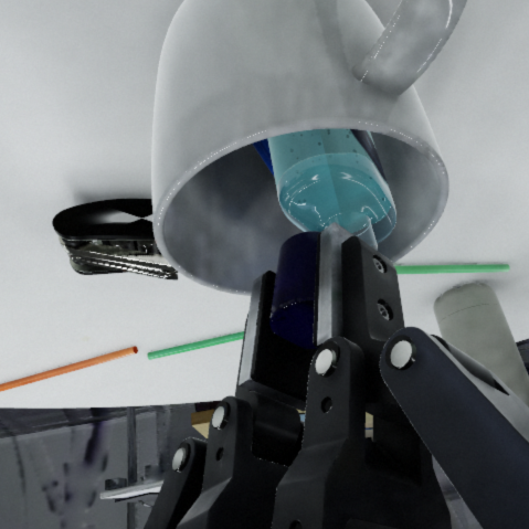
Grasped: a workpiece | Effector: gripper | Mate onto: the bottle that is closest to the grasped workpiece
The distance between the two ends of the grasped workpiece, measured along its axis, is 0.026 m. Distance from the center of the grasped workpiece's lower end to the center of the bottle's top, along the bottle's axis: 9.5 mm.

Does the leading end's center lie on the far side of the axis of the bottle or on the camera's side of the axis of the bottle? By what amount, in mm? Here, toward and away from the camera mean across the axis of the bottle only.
2.1 mm to the camera's side
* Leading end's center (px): [315, 257]
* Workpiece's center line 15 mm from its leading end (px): [313, 294]
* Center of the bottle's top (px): [346, 227]
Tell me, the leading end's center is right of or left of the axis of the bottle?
Left
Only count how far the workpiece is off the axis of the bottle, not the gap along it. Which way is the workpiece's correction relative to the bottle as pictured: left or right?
Right
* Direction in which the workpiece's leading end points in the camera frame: [0.00, -0.75, 0.67]
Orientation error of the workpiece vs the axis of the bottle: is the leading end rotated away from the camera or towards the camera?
Away
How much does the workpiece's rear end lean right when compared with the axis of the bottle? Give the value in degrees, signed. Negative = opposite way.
-8.9
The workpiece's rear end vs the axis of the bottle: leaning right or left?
Left
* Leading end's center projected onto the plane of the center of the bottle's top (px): [310, 231]
